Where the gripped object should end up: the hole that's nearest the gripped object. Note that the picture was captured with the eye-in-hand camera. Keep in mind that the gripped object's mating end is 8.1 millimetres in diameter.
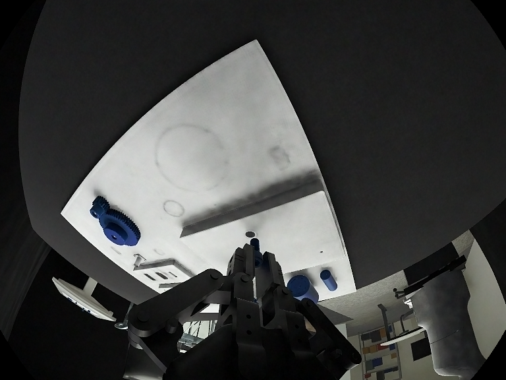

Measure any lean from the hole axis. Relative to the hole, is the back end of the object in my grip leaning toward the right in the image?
Yes
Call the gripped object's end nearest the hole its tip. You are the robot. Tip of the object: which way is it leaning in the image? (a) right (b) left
b
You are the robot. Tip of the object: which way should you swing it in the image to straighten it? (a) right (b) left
a
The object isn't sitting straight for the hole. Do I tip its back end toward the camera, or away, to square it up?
Away
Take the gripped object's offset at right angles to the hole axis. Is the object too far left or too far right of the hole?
right
